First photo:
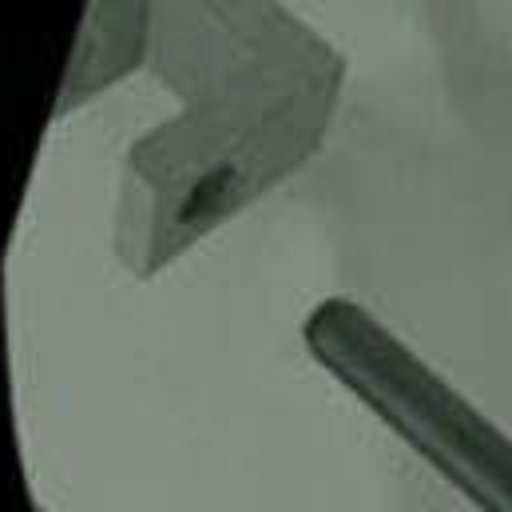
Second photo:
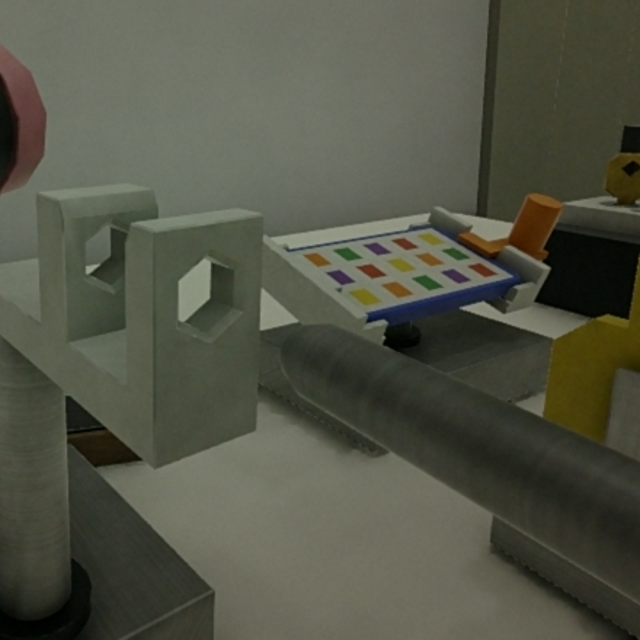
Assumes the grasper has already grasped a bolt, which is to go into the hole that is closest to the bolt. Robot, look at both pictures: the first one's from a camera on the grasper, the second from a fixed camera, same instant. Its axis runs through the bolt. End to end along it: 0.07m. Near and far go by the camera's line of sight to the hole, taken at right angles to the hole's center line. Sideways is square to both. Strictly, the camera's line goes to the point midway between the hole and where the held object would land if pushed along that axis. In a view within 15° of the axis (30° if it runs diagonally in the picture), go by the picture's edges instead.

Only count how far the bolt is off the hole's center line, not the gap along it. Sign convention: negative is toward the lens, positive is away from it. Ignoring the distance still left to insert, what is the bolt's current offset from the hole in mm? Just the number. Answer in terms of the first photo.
2.8
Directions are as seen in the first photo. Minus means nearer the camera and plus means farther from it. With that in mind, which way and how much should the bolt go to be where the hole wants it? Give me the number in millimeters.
-2.8 mm
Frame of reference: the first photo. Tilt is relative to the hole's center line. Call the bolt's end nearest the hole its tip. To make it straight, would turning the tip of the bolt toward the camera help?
No
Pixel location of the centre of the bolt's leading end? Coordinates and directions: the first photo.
(316, 313)
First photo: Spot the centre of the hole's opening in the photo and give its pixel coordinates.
(210, 195)
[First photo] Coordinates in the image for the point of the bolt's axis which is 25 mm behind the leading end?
(478, 458)
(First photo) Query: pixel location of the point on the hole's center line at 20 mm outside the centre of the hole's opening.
(332, 307)
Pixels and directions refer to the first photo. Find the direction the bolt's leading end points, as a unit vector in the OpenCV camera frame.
[-0.73, -0.63, 0.26]
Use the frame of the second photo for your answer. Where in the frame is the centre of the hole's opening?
(211, 297)
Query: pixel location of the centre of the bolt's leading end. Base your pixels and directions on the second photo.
(299, 350)
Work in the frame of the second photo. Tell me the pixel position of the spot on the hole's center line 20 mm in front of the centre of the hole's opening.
(334, 348)
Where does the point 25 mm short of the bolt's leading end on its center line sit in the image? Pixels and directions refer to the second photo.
(555, 485)
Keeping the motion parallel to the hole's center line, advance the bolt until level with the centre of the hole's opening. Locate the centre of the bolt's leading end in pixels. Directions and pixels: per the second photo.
(190, 301)
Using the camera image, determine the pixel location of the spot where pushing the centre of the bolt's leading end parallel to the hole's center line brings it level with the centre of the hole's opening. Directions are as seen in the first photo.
(207, 212)
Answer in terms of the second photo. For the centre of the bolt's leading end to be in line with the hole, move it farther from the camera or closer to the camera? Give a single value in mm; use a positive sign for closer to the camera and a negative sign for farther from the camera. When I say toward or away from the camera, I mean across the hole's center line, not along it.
-2.9
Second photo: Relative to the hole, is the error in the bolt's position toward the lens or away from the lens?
Toward the lens
